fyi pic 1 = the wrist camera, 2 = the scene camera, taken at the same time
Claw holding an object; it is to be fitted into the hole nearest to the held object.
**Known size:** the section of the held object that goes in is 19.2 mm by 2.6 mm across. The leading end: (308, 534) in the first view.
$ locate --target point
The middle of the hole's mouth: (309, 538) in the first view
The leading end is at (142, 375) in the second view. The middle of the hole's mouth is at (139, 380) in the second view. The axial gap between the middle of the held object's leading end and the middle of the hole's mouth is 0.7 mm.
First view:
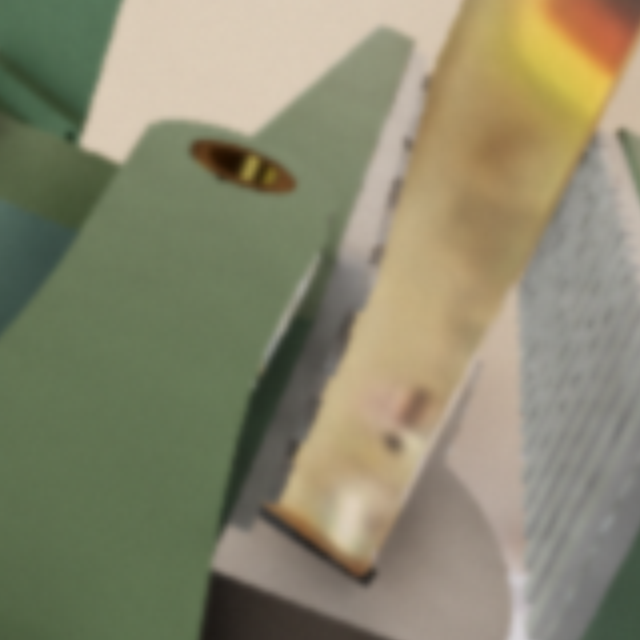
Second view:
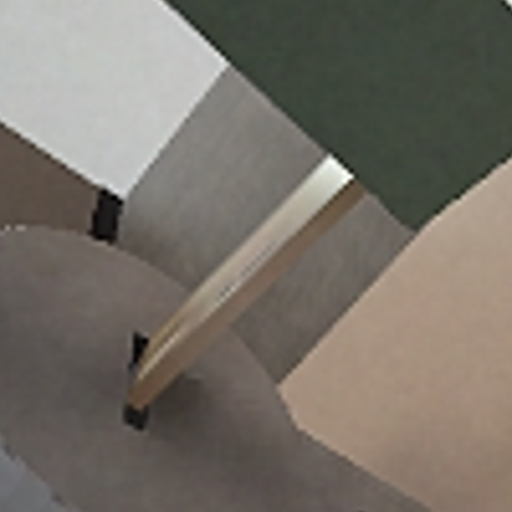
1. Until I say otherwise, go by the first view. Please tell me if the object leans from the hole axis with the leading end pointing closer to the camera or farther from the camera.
closer

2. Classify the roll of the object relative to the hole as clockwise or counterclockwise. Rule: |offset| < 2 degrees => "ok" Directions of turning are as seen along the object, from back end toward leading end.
clockwise

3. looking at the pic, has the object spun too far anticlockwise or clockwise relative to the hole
clockwise

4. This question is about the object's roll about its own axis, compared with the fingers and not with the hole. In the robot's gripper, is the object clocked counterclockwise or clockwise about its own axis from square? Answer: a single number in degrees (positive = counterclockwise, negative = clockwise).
-26
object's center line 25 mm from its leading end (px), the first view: (376, 387)
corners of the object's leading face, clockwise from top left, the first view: (251, 495), (262, 488), (368, 574), (357, 582)
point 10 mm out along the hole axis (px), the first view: (334, 487)
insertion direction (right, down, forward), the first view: [-0.38, 0.80, 0.46]
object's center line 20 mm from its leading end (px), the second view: (235, 282)
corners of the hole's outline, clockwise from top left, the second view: (134, 331), (154, 342), (145, 433), (123, 421)
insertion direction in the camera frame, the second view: [-0.66, 0.72, 0.21]
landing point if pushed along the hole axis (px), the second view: (139, 378)
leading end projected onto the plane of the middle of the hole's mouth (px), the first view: (307, 537)

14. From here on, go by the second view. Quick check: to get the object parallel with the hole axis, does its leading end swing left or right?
right
